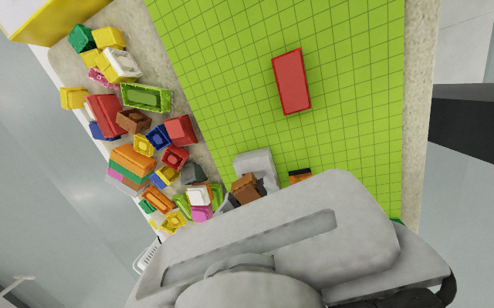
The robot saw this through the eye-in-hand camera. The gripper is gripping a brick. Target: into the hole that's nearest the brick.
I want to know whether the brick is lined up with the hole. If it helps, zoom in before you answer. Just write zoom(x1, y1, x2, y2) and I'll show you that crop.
zoom(210, 120, 310, 220)
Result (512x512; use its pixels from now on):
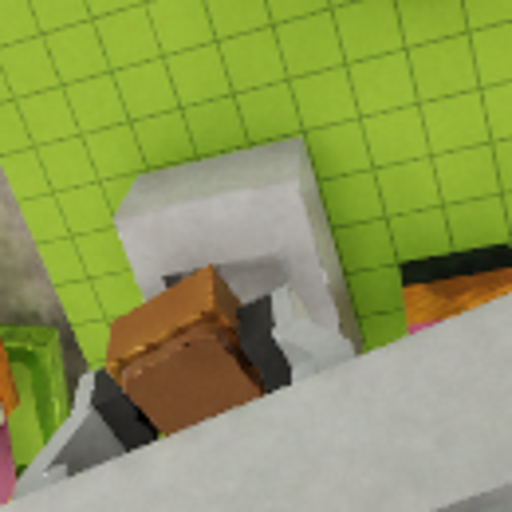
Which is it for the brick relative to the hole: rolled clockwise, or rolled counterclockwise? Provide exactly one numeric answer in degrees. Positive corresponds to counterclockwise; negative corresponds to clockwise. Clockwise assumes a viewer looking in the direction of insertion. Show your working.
Across its leading end, its midline runs from (145, 363) to (244, 306)
Matched to the hole, that would run from (137, 351) to (251, 318)
So it's rolled about 16° counterclockwise
Answer: +16
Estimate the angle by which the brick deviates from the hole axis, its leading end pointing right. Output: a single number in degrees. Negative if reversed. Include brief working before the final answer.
Leading end at (194, 335)
20 mm back along its center line: (195, 384)
If it were straight, that would be at (179, 383)
The difference has a component of 15.8 px right
At about 4.17 px/mm, that's 15.8 / 4.17 = 3.8 mm
Its back end leans asin(3.8 / 20) = 11° that way, so its leading end points left
Answer: -11
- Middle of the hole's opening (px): (236, 316)
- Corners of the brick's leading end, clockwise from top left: (109, 322), (211, 262), (276, 347), (178, 401)
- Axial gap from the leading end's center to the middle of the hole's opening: 13.5 mm
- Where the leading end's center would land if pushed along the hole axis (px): (202, 307)
